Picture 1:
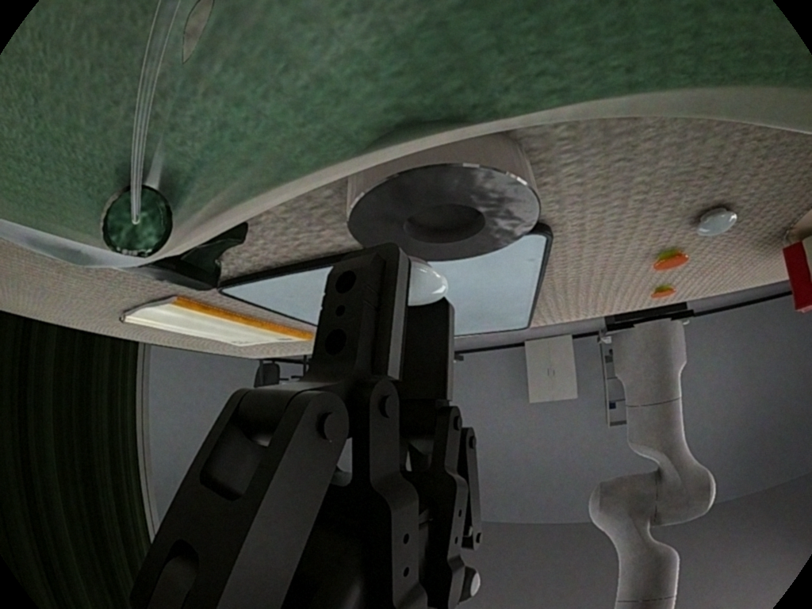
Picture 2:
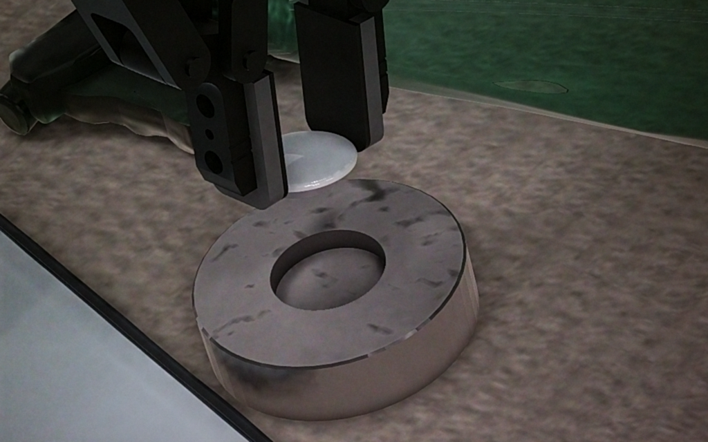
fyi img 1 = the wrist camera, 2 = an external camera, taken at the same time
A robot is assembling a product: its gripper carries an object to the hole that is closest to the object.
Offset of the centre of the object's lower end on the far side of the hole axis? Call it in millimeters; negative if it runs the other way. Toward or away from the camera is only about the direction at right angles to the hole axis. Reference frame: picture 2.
+15
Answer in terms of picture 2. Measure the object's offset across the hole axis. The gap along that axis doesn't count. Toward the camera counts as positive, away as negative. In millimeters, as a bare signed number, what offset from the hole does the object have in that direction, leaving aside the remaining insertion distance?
-15
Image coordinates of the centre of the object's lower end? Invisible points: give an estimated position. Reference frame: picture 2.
(302, 180)
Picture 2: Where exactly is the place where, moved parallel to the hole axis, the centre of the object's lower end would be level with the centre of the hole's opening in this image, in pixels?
(317, 232)
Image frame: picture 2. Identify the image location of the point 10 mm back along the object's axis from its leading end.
(297, 145)
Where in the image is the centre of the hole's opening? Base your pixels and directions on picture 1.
(444, 225)
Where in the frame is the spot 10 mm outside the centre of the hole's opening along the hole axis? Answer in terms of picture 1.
(447, 250)
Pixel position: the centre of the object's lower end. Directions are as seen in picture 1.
(405, 270)
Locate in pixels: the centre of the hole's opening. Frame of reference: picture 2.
(327, 269)
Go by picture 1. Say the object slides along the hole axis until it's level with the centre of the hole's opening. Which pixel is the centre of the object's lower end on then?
(403, 223)
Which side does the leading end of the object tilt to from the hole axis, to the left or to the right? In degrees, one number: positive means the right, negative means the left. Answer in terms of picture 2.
-7
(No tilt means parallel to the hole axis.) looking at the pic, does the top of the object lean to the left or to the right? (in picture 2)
right
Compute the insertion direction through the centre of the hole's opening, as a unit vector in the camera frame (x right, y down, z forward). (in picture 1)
[-0.04, -0.97, 0.26]
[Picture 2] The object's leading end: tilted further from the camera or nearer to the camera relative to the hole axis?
Nearer
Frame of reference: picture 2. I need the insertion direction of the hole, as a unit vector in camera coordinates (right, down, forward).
[0.21, 0.74, 0.63]
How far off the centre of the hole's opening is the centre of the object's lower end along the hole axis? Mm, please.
18 mm
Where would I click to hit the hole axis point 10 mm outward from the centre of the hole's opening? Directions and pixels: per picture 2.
(319, 240)
